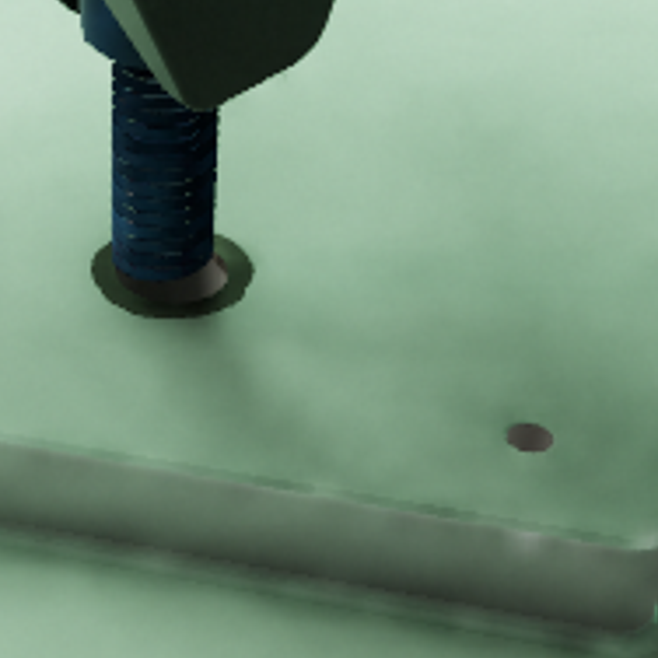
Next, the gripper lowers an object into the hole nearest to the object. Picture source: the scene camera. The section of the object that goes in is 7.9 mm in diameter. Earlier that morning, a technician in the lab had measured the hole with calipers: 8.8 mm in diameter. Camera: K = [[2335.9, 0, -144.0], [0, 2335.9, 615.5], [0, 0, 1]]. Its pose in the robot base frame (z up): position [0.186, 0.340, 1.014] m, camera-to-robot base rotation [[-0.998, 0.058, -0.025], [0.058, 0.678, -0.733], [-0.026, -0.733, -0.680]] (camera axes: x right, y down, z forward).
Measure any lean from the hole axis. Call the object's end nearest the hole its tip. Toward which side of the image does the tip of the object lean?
Right
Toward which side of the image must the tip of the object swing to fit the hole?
Left
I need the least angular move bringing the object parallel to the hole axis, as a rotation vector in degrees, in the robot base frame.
[2, -3, 0]
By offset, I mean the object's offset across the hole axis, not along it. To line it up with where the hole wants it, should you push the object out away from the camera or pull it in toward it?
Push out
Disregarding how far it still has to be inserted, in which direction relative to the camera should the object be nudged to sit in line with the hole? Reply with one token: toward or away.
away
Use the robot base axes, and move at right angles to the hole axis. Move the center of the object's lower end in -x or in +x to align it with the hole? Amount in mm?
-x, 1.2 mm
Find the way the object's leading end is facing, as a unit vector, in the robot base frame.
[-0.05, -0.04, -1.00]
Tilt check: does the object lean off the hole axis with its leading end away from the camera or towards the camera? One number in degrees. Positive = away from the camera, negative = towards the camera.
3
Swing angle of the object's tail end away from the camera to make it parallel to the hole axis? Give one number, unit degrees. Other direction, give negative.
3
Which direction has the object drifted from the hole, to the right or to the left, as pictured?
It has drifted to the left.
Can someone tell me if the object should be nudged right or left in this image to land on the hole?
It should be nudged right.
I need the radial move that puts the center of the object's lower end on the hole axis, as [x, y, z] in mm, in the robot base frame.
[-1.2, -1.6, 0.0]
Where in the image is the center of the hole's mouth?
(171, 270)
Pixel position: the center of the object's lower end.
(162, 252)
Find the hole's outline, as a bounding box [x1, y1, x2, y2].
[115, 239, 228, 303]
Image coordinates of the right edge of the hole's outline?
(228, 273)
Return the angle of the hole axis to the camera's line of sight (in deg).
56 deg
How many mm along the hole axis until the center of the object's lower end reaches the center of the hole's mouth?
2.8 mm
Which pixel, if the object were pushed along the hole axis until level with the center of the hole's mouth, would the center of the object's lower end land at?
(159, 282)
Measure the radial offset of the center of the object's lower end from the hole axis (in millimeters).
2.0 mm
